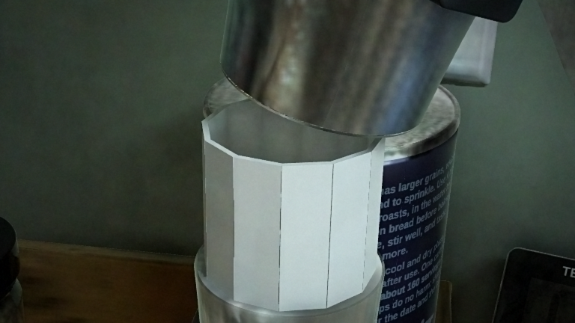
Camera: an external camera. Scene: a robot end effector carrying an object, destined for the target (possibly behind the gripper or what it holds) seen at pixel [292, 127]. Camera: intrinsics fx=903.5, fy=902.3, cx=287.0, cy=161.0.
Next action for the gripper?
Swing the object's tail end 14° to the left and 3° away from the viewer, pivoting on its lower end. Move the object 6.3 mm to the left and 0.7 mm toward the viewer. Then guide it straight on.
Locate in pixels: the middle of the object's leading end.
(321,85)
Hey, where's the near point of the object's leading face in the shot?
(320,130)
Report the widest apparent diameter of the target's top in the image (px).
183 px
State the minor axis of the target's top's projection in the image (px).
71 px
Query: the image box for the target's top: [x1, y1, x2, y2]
[201, 94, 384, 166]
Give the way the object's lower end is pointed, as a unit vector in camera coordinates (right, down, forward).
[-0.26, 0.85, 0.45]
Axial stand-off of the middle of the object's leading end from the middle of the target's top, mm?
10.4 mm
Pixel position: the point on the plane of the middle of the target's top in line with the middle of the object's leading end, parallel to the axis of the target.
(320,126)
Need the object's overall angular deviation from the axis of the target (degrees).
14°
